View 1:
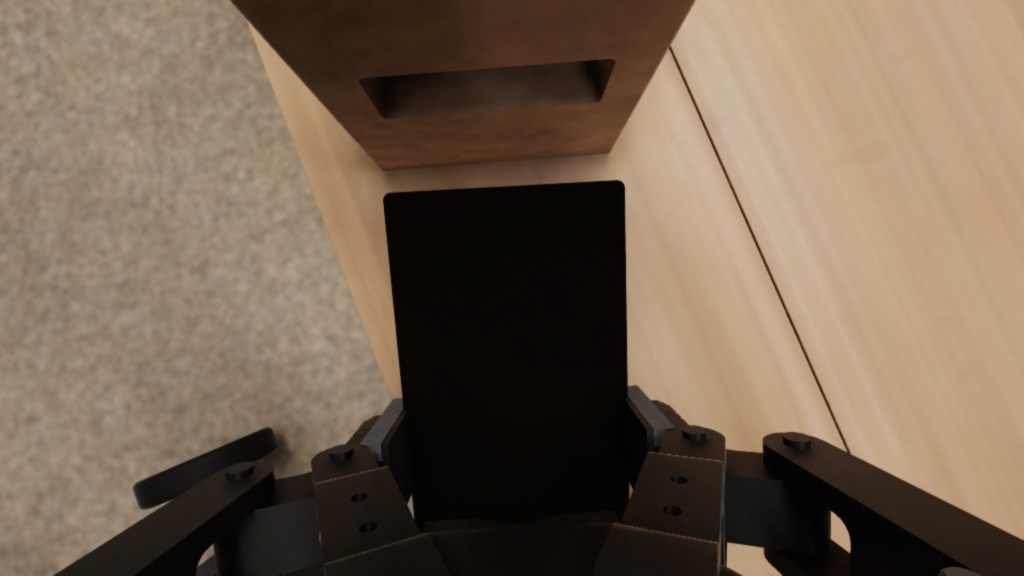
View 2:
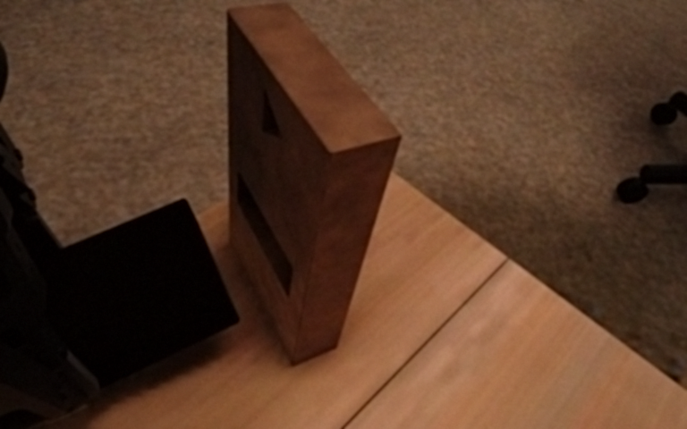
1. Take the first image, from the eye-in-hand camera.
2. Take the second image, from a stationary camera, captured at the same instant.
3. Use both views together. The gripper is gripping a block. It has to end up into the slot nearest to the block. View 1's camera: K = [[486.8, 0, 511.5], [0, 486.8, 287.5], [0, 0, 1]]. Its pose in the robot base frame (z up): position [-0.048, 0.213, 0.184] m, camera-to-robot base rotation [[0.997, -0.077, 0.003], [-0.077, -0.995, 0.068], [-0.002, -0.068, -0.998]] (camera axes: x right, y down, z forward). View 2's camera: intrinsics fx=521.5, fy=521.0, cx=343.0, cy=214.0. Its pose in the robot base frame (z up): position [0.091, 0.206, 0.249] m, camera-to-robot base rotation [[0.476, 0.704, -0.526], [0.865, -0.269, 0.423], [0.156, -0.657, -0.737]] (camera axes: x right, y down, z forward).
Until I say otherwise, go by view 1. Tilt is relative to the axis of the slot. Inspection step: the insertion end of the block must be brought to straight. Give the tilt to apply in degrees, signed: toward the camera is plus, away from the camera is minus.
-13.8°

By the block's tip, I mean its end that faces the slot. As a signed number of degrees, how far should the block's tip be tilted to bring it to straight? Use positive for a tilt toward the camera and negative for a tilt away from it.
-13.8°

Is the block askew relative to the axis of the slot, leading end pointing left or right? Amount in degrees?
Right, 1.1 degrees

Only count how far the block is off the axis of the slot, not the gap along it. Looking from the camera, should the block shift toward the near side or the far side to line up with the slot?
Near side

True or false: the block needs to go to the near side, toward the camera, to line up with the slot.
True

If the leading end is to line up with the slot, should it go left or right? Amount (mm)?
Left, 2 mm

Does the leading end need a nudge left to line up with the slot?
Yes
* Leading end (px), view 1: (503,187)
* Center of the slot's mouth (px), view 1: (489,91)
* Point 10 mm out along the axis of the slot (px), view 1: (492,128)
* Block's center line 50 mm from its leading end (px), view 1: (513,363)
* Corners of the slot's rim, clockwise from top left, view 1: (356,78), (617,58), (600,102), (383,119)
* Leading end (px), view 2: (212,257)
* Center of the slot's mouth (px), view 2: (262,232)
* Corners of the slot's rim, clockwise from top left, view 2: (237,169), (293,268), (288,298), (237,202)
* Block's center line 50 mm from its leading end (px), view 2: (102,306)
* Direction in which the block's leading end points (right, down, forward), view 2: [0.89, -0.40, 0.22]
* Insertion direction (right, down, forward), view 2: [0.87, -0.27, 0.42]
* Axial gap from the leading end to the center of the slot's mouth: 25 mm
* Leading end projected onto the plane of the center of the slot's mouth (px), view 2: (263,241)
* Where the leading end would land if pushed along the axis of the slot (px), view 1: (496,99)
